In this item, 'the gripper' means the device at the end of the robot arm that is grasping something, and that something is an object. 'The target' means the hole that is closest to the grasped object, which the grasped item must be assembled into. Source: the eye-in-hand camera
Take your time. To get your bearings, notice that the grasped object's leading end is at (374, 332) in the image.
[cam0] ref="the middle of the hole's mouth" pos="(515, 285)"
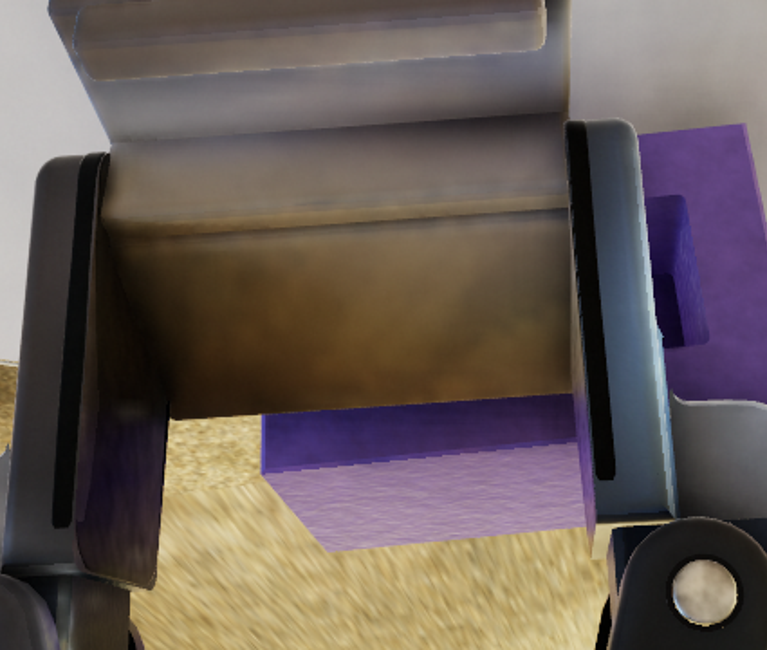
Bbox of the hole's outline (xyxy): [333, 193, 711, 382]
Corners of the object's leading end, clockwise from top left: (185, 272), (563, 246), (580, 396), (169, 425)
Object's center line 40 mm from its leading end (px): (311, 65)
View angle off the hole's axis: 27°
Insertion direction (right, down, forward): [0.07, 0.42, 0.91]
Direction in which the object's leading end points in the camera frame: [0.04, 0.54, 0.84]
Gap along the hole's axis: 10.5 mm
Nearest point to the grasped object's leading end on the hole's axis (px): (510, 243)
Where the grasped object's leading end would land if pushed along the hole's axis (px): (389, 369)

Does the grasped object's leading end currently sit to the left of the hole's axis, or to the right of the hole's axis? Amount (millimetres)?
Left, 16.9 mm

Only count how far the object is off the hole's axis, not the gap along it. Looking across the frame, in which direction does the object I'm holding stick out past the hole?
To the left.

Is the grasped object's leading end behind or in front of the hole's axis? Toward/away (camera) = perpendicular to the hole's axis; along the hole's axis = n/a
In front

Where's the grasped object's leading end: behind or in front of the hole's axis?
In front

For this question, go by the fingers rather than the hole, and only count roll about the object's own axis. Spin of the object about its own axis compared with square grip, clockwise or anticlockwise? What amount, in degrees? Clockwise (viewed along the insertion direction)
Anticlockwise, 1°

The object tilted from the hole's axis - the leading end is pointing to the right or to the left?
Left

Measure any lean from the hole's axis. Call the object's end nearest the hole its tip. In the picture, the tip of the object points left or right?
left

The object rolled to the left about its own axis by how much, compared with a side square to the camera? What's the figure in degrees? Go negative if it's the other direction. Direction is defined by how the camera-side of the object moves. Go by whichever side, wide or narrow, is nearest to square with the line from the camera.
11

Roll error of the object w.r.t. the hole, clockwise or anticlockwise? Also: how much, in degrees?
Clockwise, 1°

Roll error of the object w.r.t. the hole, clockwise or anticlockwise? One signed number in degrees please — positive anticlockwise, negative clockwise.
-1

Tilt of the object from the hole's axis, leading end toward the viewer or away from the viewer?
Toward

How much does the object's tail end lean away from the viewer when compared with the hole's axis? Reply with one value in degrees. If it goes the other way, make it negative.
7
